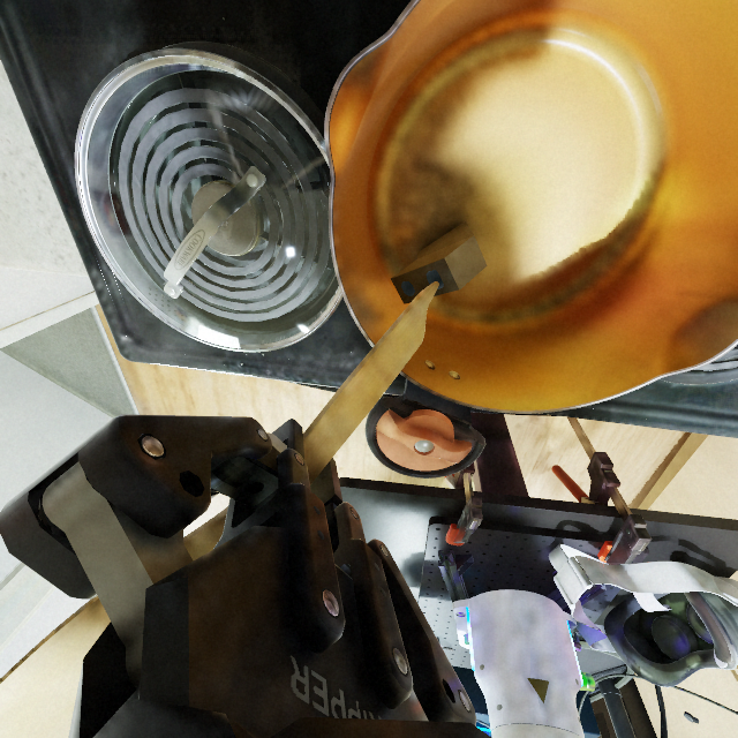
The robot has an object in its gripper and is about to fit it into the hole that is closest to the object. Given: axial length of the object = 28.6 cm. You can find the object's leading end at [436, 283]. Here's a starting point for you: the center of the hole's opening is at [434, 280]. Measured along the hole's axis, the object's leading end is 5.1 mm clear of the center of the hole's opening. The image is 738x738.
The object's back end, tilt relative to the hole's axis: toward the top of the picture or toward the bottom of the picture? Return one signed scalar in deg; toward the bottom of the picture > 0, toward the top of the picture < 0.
8
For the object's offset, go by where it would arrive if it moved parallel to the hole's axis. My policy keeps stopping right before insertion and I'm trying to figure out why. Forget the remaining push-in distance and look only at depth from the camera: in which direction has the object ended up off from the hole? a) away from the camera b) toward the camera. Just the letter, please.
b
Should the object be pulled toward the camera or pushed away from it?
pushed
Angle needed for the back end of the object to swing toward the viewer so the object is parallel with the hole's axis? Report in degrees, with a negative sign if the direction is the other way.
-5
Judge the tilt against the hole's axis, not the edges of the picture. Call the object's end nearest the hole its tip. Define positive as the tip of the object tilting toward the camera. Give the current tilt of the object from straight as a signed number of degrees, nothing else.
-5
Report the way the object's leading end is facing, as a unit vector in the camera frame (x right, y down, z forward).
[0.55, -0.67, 0.50]
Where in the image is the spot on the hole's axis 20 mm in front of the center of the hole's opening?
[417, 294]
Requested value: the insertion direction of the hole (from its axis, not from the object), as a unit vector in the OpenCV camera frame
[0.67, -0.59, 0.44]
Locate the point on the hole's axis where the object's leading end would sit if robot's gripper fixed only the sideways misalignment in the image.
[430, 283]
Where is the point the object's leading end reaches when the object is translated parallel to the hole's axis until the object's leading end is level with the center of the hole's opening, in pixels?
[440, 280]
